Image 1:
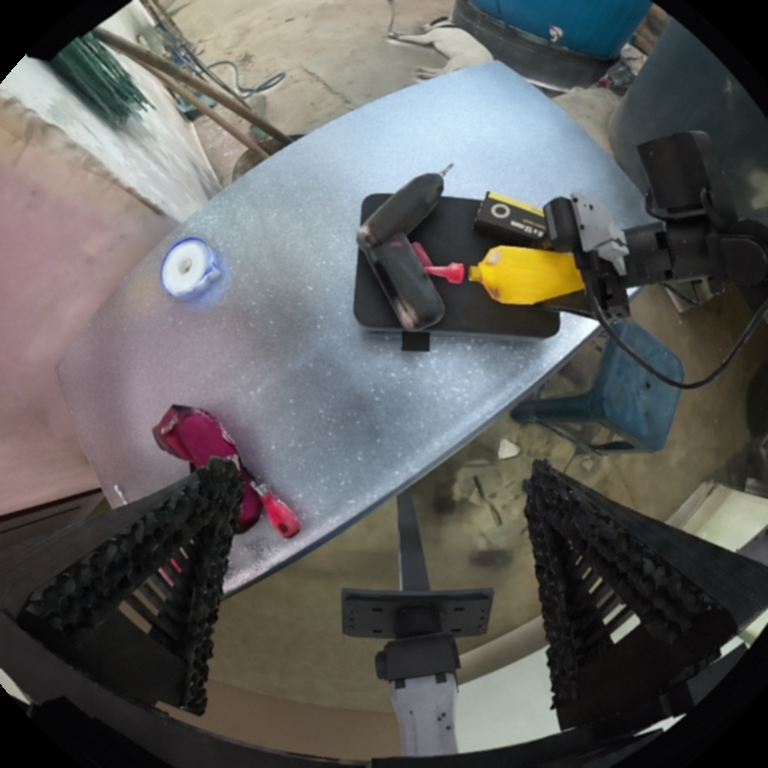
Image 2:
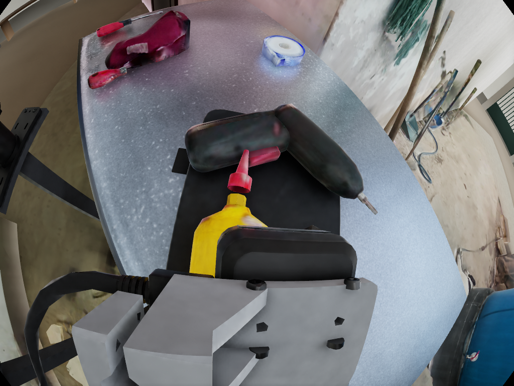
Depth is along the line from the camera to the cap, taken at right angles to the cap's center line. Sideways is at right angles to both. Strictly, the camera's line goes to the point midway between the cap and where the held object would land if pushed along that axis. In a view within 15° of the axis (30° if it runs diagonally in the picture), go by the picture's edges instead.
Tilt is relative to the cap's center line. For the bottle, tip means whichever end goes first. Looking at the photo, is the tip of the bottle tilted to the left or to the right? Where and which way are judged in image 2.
To the left.
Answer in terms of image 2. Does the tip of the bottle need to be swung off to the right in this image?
Yes.
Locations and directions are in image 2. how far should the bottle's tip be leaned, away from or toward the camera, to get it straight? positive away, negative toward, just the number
-7°
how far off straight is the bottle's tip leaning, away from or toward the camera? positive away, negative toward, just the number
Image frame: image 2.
+7°
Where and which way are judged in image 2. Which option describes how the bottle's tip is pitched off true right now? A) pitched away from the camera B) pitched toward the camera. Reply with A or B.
A
